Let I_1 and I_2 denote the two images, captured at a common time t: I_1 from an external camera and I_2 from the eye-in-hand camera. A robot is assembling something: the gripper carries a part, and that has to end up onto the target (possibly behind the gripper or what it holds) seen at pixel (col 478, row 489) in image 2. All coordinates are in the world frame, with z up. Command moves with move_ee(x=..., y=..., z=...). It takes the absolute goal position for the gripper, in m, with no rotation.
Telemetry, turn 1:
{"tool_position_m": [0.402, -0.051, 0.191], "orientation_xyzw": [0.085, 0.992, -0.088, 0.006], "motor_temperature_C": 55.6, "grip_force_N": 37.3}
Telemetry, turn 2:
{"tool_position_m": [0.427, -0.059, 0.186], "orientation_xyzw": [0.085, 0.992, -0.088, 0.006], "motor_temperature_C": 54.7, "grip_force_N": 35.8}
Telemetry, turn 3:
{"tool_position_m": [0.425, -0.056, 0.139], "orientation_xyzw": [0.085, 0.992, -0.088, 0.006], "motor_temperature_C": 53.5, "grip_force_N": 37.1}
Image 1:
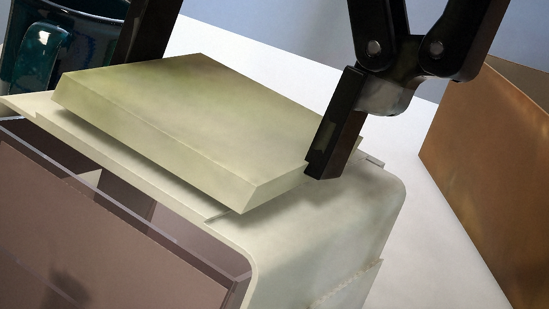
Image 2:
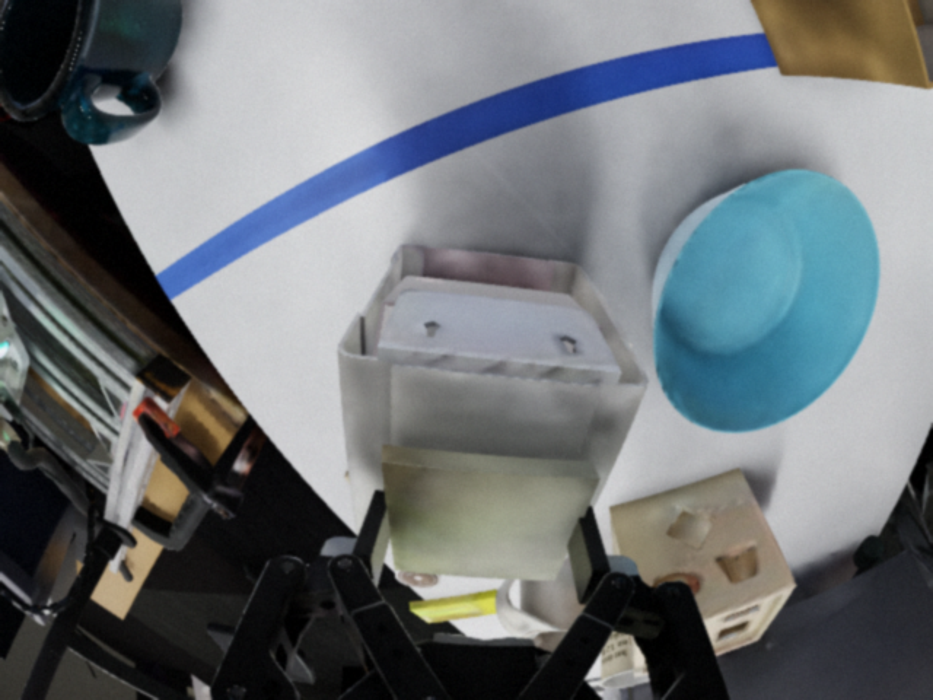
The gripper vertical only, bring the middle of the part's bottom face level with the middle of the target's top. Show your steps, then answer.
Now at [0.425, -0.056, 0.139]
Move by [0.000, 0.000, -0.005]
x: 0.425 + 0.000 = 0.425
y: -0.056 + 0.000 = -0.056
z: 0.139 - 0.005 = 0.134
=> move_ee(x=0.425, y=-0.056, z=0.134)

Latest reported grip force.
37.1 N
